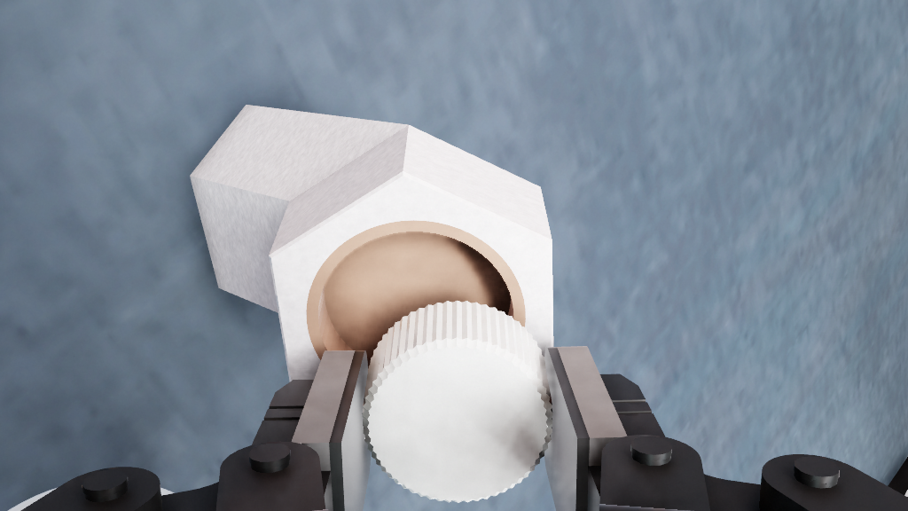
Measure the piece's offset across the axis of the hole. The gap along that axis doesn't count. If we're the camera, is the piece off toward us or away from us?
away from us
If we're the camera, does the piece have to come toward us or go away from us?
toward us
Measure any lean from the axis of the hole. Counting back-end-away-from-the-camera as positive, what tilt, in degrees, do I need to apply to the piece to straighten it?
5 degrees
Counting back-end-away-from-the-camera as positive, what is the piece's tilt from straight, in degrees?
-5 degrees
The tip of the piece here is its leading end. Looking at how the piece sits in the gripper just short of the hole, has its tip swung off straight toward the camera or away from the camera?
Its tip has swung 5° away from the camera.
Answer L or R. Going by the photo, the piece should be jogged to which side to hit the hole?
L
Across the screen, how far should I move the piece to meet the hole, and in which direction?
7.4 mm to the left
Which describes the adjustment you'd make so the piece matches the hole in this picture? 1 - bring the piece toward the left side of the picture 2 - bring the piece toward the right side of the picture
1
